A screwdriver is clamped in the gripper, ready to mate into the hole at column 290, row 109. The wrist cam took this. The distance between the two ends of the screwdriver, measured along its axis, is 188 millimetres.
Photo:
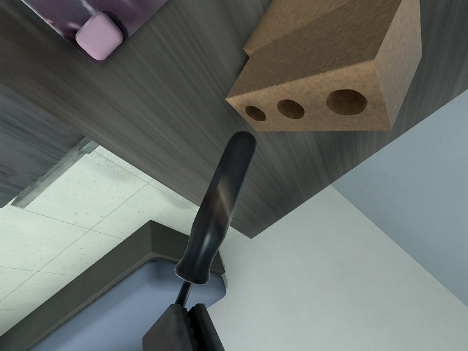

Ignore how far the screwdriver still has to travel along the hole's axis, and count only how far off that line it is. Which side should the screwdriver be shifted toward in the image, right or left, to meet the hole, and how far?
Right, 18 mm
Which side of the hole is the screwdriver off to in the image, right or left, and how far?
Left, 18 mm
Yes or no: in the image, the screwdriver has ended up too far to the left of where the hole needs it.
Yes
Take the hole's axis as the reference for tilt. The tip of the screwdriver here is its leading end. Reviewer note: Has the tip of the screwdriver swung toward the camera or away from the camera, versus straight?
The tip has swung 9° away from the camera.
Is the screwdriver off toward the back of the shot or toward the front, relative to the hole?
Toward the front
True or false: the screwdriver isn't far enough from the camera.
True
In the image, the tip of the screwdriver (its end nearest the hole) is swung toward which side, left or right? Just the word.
left
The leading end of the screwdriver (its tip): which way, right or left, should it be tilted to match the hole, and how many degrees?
Right, 7°
